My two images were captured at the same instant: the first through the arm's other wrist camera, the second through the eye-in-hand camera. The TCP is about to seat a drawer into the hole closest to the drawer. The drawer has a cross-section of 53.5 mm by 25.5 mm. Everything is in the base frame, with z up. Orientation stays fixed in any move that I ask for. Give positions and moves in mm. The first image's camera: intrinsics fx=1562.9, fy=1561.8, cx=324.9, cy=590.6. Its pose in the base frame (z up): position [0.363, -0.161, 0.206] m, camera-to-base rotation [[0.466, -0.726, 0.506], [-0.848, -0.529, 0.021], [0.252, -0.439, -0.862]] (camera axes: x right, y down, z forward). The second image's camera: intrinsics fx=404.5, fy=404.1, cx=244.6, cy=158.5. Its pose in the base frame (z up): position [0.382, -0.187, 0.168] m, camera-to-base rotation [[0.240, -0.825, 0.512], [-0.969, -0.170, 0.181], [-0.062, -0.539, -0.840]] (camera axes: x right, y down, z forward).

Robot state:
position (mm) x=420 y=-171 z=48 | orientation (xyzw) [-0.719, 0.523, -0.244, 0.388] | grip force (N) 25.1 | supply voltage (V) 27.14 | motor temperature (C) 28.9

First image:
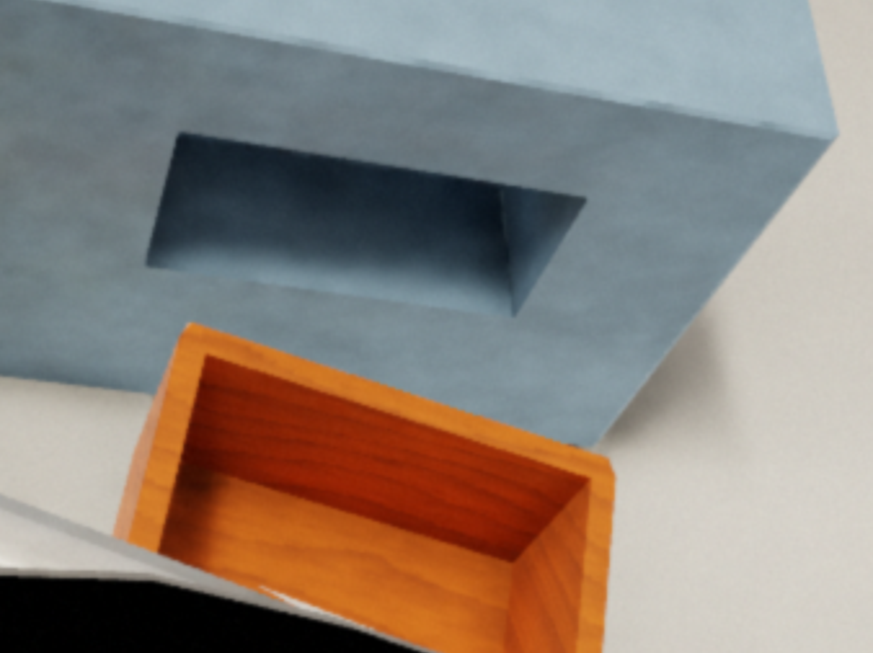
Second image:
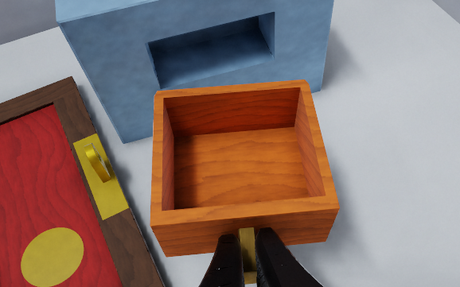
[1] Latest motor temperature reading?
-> 28.9 C

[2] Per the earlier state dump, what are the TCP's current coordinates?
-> x=420 y=-171 z=48

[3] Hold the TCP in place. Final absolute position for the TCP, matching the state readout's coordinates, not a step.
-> x=420 y=-171 z=48

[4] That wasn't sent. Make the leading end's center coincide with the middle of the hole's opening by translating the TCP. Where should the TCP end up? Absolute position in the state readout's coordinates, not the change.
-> x=453 y=-154 z=42
